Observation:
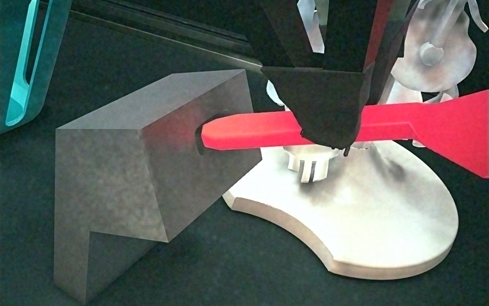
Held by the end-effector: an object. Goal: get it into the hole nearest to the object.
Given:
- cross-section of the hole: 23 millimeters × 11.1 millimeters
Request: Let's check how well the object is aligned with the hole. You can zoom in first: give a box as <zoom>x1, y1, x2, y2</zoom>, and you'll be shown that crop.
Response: <zoom>110, 10, 310, 210</zoom>
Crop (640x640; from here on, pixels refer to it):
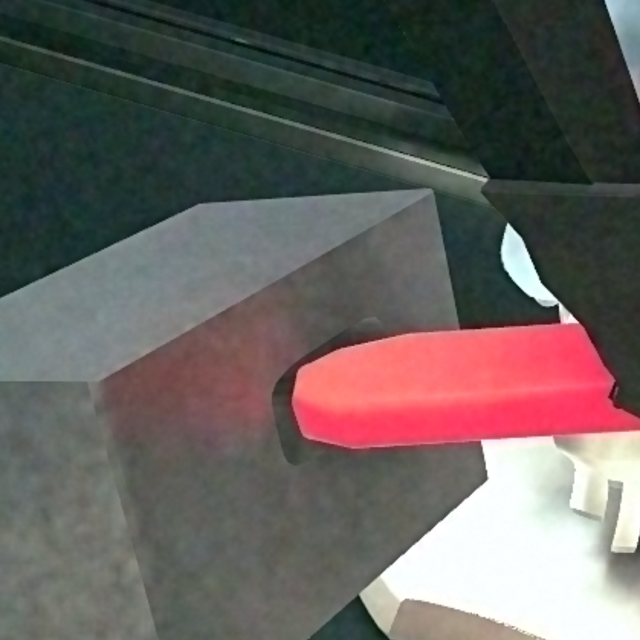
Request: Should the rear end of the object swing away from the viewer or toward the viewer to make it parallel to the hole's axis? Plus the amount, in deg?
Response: 0°
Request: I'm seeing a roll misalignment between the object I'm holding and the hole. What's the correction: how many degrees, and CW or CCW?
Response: 5° CW
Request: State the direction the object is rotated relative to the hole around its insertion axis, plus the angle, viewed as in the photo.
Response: counterclockwise, 5°
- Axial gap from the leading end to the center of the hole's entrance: 2 mm
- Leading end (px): (311, 390)
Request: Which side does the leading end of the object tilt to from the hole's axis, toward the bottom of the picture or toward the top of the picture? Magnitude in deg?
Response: 1° down
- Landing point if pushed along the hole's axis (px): (294, 390)
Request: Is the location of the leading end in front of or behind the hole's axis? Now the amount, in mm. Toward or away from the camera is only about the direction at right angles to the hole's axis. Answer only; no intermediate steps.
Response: 8 mm in front
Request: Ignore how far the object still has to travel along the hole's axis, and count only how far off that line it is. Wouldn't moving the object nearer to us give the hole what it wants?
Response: No
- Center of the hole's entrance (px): (336, 389)
